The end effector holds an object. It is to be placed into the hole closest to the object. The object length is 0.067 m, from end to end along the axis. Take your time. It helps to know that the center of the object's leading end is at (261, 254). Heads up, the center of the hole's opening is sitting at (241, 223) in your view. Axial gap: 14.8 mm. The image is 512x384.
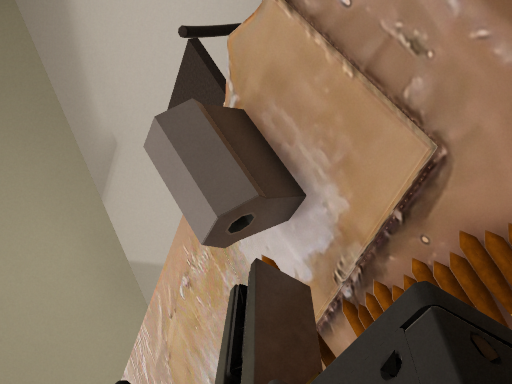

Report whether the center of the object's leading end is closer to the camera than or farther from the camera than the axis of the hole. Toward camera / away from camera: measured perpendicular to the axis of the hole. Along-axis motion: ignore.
Farther
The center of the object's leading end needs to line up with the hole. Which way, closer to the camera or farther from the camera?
Closer
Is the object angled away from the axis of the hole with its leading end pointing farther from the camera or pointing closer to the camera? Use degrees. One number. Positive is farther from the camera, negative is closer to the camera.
-6.0
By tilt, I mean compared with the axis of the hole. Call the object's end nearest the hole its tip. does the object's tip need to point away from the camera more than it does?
yes
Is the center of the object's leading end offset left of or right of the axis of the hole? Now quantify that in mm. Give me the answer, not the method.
Right, 0.2 mm
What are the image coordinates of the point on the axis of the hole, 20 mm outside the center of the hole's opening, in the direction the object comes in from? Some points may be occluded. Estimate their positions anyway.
(266, 262)
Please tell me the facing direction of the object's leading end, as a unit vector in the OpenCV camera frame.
[-0.53, -0.79, 0.32]
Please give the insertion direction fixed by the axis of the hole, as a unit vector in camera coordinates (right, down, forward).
[-0.52, -0.75, 0.41]
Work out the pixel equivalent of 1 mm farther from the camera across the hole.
0.9
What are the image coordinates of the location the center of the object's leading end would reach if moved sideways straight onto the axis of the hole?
(259, 252)
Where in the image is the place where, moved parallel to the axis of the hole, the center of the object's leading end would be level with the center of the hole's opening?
(243, 226)
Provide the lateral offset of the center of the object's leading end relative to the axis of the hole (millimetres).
3.3 mm
